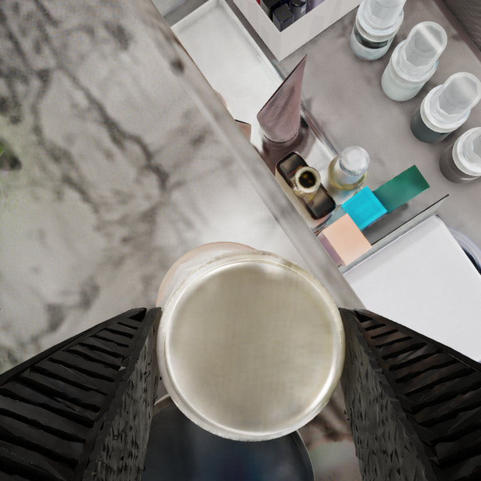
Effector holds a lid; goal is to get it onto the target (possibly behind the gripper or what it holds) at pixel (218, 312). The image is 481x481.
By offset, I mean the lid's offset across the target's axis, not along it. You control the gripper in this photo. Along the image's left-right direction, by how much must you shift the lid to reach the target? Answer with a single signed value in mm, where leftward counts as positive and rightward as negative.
+8 mm
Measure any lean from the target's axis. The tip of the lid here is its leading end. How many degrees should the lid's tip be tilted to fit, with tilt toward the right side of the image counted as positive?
4°
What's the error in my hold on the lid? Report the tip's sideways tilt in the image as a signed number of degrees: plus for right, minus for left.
-4°
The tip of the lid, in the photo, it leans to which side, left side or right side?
left
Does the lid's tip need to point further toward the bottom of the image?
Yes
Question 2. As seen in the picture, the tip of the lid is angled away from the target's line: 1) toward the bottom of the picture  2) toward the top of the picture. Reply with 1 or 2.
2
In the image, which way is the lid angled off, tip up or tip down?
Tip up
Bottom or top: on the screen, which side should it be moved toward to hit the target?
top
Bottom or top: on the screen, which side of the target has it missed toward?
bottom
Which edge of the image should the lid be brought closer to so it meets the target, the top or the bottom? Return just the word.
top
